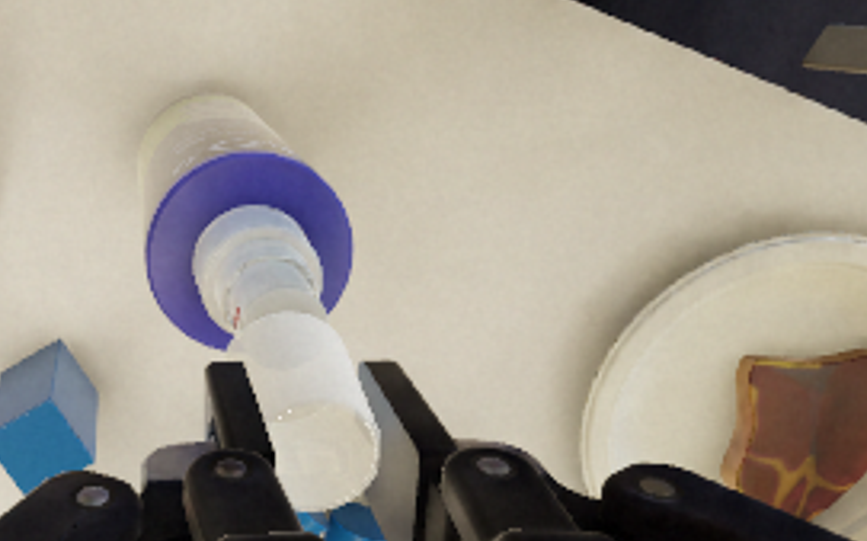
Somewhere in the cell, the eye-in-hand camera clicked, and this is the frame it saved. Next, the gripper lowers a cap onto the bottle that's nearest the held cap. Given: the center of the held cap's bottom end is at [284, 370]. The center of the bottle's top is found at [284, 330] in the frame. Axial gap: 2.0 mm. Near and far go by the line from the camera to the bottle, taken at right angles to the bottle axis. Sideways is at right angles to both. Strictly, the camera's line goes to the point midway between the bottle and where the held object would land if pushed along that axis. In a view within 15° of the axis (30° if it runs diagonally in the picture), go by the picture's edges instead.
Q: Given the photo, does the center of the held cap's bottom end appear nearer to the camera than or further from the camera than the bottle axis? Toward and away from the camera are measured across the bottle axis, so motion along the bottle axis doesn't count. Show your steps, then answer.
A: Leading end at [284, 370], bottle at [284, 330]
Gap along the axis ≈ 2.0 mm
Pushed straight on, it lands at [282, 366]
Its miss has a component of 32.6 px further from the camera
Scale that way ≈ 4.78 px/mm
Offset = 32.6 / 4.78 = 6.8 mm
Answer: Further

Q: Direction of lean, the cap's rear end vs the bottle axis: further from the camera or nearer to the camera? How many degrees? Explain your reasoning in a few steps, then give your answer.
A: If it were straight, the cap would be seen about 24° from end-on
It's seen about 29° from end-on
Its rear end leans 29 - 24 = 5° further from the camera, so its leading end points nearer to the camera
Answer: Further, 5 degrees
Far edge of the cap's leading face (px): [306, 420]
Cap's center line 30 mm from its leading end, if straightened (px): [313, 441]
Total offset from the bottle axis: 7.5 mm
